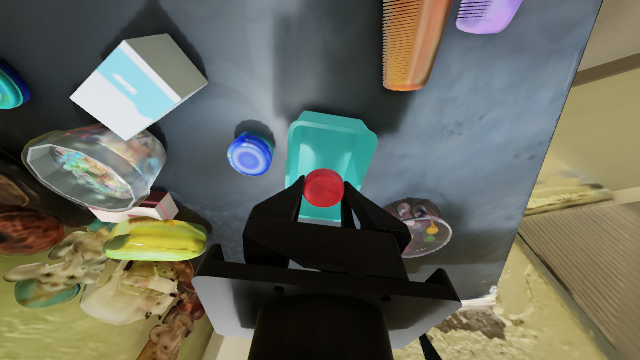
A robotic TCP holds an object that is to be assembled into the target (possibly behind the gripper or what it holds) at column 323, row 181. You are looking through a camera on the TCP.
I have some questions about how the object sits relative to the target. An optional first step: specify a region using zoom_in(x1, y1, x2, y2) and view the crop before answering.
zoom_in(240, 100, 420, 280)
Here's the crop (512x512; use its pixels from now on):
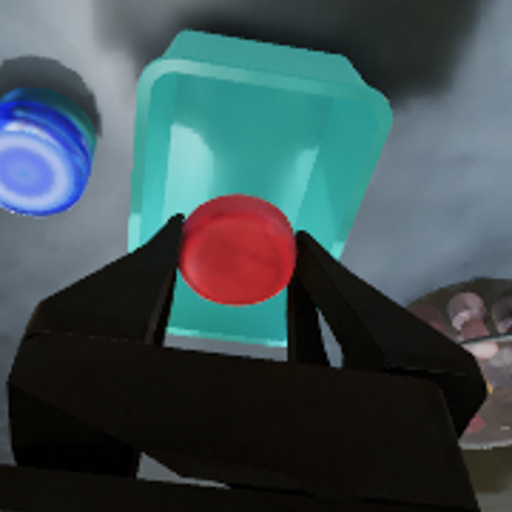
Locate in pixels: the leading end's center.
(237, 242)
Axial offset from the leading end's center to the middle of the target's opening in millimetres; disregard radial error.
5.5 mm
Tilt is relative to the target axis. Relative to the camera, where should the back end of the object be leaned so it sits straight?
Away from the camera
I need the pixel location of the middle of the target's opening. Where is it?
(238, 232)
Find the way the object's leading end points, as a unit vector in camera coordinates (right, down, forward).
[0.02, -0.57, 0.82]
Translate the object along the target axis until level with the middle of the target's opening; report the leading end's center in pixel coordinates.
(237, 231)
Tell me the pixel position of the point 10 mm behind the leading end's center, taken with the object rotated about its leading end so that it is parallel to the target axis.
(236, 266)
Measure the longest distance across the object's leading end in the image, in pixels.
116 px
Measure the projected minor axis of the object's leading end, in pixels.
94 px
